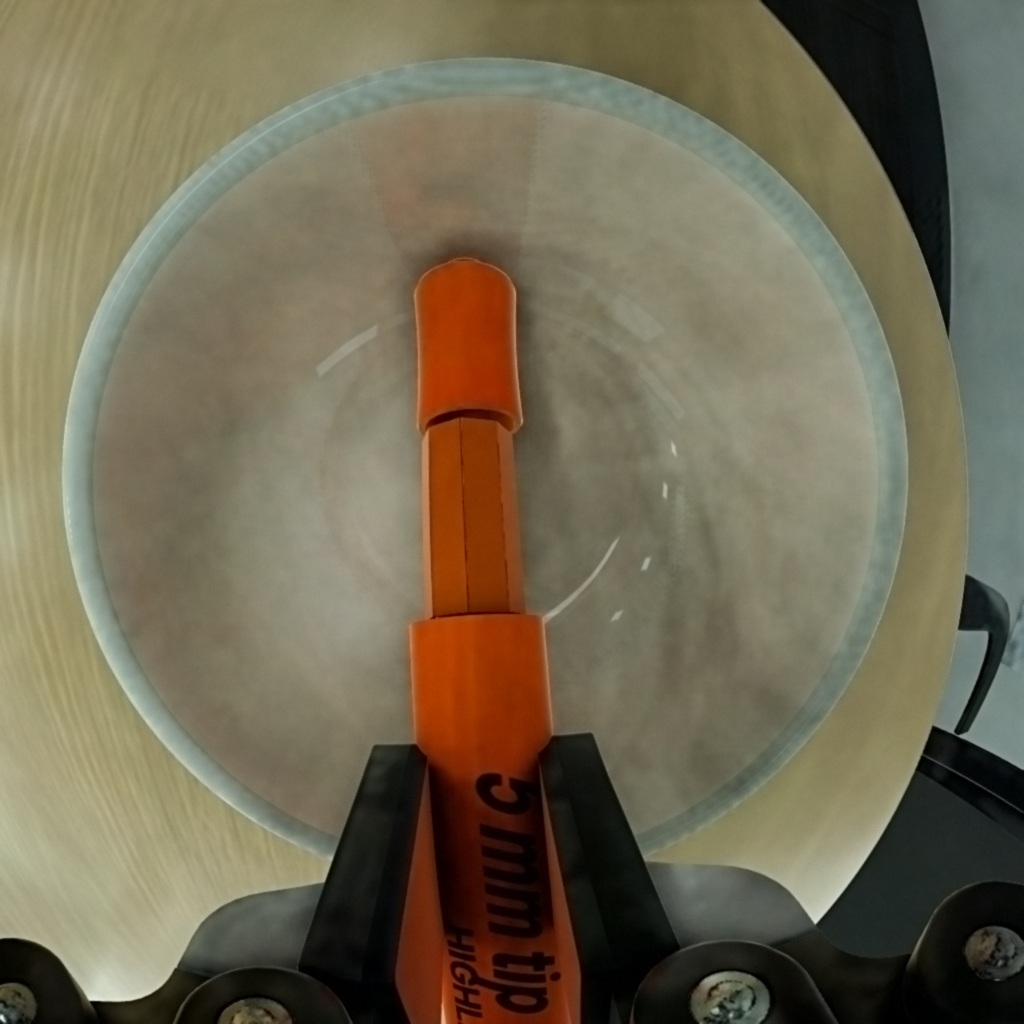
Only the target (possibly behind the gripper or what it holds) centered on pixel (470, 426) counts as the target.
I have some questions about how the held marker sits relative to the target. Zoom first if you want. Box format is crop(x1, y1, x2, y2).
crop(210, 290, 670, 750)
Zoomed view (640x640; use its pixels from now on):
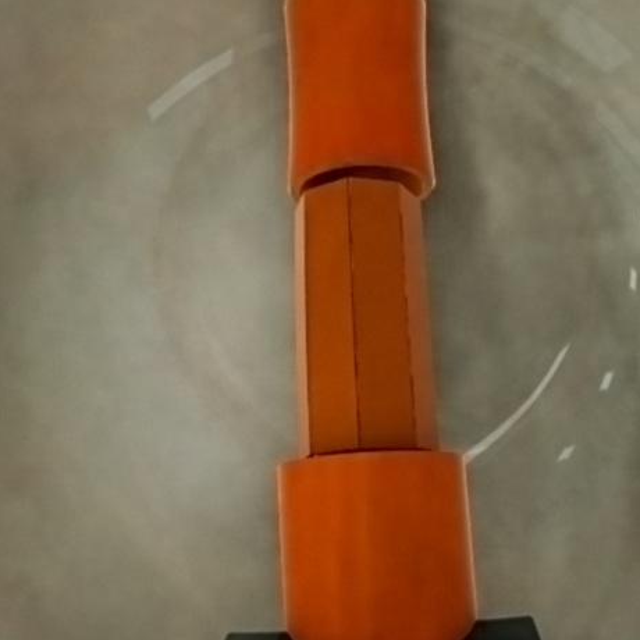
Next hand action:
Tilt the held marker's tail end 6° away from the viewer, pivoting on its leading end. Move the held marker 8.6 mm away from the viewer. Then slide it straight in.
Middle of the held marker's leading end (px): x=357, y=207
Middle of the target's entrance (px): x=361, y=190
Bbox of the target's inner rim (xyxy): [300, 165, 423, 212]
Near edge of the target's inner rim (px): x=361, y=165
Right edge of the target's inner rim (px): x=424, y=188
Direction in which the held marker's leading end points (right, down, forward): [-0.07, -0.95, 0.31]
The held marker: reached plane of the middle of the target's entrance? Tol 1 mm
No
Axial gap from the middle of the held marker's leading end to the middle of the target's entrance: 5.3 mm
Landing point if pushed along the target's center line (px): x=355, y=161
